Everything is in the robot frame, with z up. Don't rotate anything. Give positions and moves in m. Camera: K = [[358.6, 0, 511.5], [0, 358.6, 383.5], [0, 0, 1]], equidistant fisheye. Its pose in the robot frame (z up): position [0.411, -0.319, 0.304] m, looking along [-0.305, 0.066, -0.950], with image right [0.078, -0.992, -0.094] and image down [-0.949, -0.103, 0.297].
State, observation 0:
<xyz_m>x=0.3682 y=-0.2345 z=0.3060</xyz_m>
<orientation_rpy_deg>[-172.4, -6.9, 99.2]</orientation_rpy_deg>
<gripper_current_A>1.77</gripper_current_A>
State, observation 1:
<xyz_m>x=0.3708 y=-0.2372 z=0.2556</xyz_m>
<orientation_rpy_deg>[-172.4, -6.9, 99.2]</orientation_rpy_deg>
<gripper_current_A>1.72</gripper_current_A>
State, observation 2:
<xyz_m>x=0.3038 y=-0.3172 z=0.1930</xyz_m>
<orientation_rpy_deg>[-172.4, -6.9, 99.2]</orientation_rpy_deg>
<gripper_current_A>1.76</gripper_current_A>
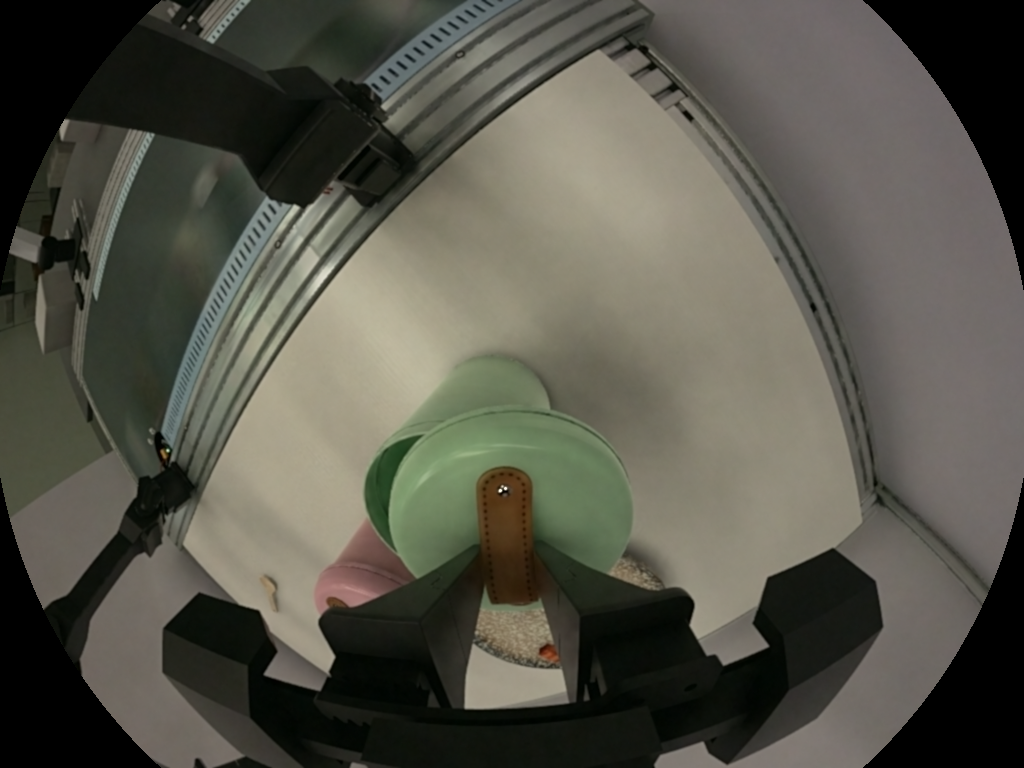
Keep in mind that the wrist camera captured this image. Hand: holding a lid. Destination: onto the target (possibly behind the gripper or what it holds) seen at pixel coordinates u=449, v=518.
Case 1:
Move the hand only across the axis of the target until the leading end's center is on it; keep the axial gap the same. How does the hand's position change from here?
x=-0.0192 y=0.0332 z=0.0000

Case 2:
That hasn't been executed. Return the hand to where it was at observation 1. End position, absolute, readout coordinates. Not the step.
x=0.3708 y=-0.2372 z=0.2556

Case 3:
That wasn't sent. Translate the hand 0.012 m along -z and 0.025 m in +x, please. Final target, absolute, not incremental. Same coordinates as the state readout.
x=0.3288 y=-0.3172 z=0.1810
